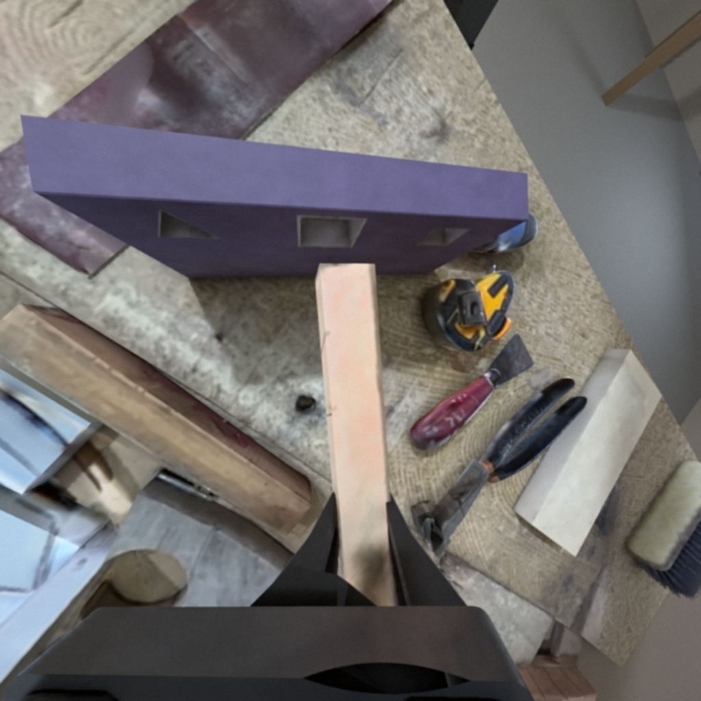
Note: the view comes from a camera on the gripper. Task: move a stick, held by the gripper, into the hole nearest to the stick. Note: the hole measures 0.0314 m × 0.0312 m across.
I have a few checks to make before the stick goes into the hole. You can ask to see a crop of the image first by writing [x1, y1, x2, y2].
[140, 140, 520, 520]
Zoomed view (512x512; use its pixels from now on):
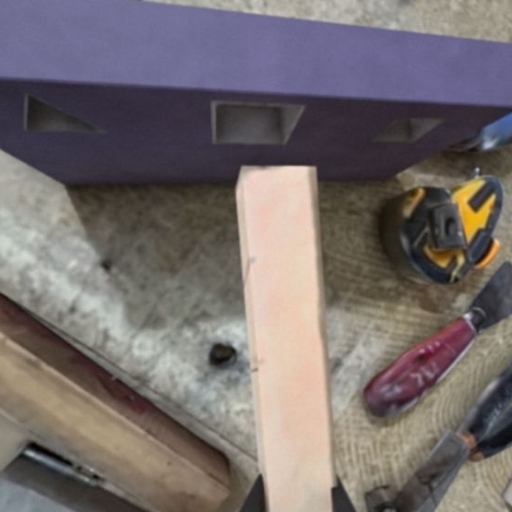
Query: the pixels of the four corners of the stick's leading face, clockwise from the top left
(241, 165), (315, 166), (295, 187), (235, 188)
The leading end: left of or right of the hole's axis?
Right
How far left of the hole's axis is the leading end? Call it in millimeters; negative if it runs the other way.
-5.5
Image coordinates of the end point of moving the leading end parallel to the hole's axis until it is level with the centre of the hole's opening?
(267, 112)
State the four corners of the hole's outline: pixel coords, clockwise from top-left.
(215, 103), (301, 107), (282, 143), (216, 142)
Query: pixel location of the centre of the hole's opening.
(254, 126)
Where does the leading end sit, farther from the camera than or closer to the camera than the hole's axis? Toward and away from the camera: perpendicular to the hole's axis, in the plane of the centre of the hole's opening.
Closer
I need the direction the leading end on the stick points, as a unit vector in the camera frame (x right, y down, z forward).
[-0.08, -1.00, -0.06]
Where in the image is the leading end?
(272, 178)
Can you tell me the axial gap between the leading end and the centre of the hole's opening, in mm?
24.5 mm
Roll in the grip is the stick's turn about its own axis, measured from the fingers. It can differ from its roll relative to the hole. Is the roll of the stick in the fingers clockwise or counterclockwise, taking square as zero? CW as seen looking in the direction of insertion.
Clockwise
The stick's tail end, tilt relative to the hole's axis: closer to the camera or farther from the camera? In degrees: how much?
0°
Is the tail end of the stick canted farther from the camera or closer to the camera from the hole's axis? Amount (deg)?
0°
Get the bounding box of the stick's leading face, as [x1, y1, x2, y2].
[235, 165, 315, 188]
